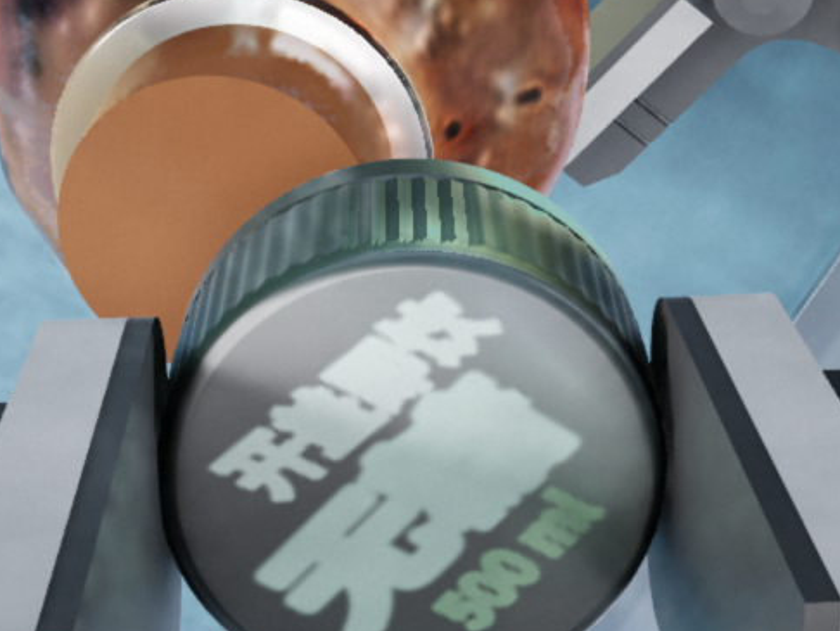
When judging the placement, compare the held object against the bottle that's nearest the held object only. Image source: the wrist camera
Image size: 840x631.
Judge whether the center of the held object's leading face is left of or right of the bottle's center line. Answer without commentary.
Right
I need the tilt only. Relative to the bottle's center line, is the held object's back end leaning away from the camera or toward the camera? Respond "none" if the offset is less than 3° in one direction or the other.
none
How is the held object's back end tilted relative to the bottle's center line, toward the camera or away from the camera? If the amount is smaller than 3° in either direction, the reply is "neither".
neither
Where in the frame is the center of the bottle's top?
(216, 229)
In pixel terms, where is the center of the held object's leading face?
(409, 376)
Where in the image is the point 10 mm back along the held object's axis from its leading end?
(415, 445)
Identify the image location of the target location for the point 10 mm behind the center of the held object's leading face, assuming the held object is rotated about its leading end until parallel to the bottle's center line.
(405, 447)
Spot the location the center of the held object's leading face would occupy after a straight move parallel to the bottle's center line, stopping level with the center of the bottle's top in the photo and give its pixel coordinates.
(416, 241)
